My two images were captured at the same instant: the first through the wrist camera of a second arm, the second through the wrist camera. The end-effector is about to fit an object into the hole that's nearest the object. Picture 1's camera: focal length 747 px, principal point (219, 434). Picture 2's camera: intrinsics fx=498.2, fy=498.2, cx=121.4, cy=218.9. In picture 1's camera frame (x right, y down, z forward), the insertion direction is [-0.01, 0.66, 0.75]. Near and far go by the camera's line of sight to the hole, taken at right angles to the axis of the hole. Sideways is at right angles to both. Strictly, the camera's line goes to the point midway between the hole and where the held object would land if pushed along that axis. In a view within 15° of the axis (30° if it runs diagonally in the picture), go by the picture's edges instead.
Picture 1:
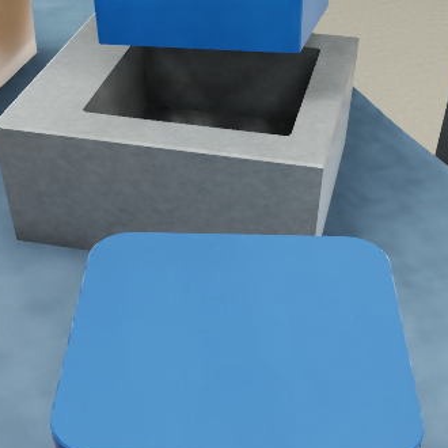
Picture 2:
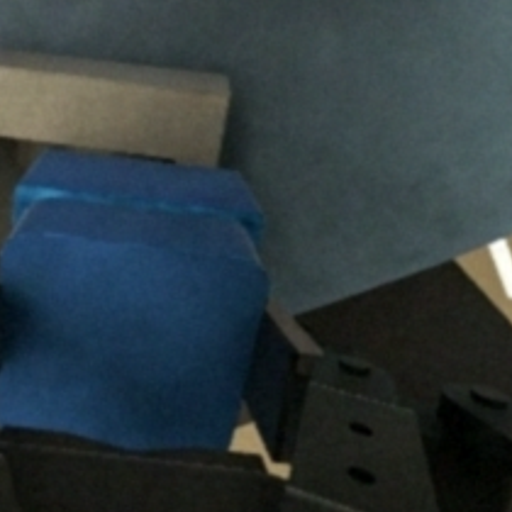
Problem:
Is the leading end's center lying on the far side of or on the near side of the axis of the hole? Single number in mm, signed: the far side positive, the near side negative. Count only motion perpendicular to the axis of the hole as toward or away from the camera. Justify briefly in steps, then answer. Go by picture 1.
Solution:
Picture 1: leading end at (220, 23), hole at (208, 77)
Picture 2: leading end at (130, 250), hole at (76, 231)
Let g be the gap along the axis, d the offset away from picture 1's camera, and s the offset to the right in picture 1
s ≈ 3.9 mm
In picture 1 it looks 16.6 mm out along the axis: 0.92 g + 0.39 d = 16.6
In picture 2 it looks 19.0 mm across the axis (right is positive): 0.8 d + 0.6 s = 19.0
Solving: g = 9.2 mm, d = 20.8 mm
=> 20.8
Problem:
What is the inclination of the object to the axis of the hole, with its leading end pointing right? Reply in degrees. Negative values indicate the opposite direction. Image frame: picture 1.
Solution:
2
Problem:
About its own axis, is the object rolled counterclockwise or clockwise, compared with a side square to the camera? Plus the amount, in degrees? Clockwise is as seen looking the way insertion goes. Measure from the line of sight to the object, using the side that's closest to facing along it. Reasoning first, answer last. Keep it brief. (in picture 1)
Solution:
Across its leading end, its midline runs from (129, 19) to (315, 26)
Square to the camera, that would run from (124, 25) to (316, 20)
So it's rolled about 14° clockwise
=> 14 degrees clockwise
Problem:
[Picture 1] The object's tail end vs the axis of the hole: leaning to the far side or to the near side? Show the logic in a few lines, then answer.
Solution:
If it were straight, the object would be seen about 70° from end-on
It's seen about 78° from end-on
Its tail end leans 78 - 70 = 8° to the far side, so its leading end points to the near side
=> far side
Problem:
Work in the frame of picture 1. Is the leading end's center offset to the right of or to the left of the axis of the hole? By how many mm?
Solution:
3.9 mm right
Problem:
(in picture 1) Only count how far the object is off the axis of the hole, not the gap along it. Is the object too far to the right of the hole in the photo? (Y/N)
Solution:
Y
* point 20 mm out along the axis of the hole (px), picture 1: (208, 11)
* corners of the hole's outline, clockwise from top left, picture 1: (142, 30), (321, 48), (290, 136), (79, 111)
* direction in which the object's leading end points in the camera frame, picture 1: [0.02, 0.75, 0.66]
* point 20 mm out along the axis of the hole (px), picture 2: (61, 258)
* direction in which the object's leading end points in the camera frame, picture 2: [0.04, -0.37, 0.93]
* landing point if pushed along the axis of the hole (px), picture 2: (133, 238)
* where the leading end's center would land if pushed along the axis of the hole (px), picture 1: (220, 51)
